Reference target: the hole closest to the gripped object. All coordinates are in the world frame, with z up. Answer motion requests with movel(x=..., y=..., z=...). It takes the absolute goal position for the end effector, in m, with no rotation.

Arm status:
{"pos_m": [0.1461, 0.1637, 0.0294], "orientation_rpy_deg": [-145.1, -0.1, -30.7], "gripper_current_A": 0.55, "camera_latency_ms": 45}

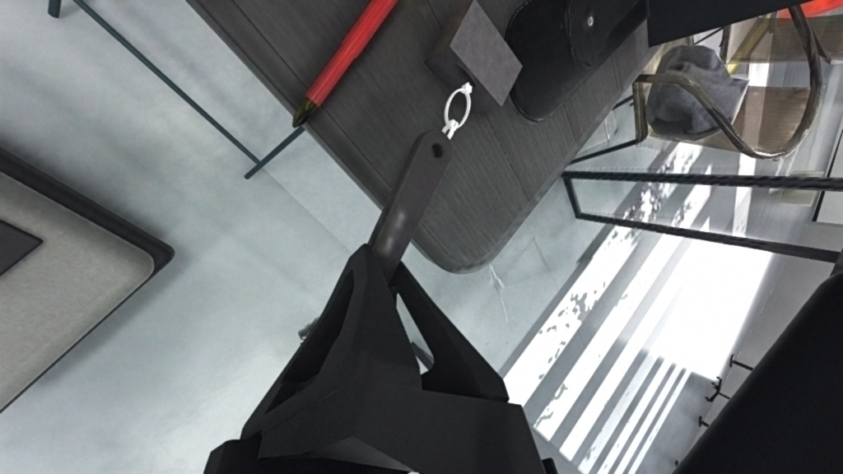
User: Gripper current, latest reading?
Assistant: 0.55 A

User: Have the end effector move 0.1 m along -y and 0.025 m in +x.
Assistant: movel(x=0.1711, y=0.0637, z=0.0294)
